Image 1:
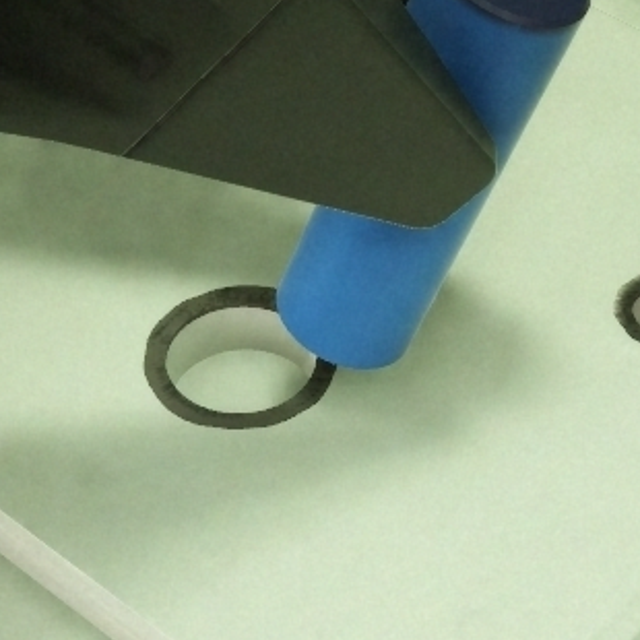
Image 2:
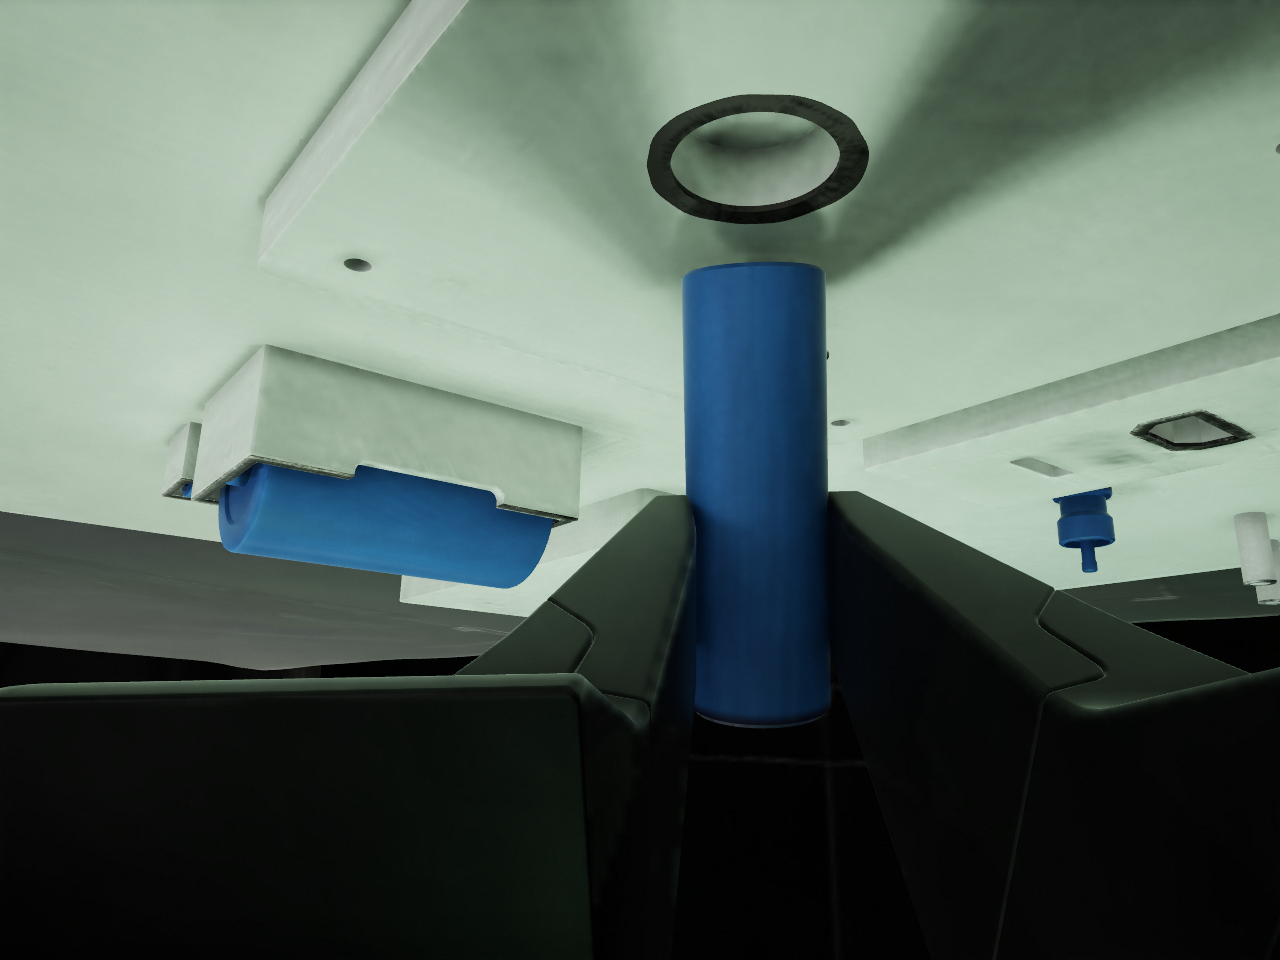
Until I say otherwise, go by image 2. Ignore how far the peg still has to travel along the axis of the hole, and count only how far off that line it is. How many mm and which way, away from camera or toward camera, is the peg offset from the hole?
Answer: 12 mm away from the camera.
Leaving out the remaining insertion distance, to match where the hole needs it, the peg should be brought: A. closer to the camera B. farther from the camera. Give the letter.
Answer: A
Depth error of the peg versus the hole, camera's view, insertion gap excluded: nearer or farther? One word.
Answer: farther
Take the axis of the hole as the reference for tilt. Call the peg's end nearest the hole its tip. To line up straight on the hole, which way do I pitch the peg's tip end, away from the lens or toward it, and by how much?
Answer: Away from the lens, 20°
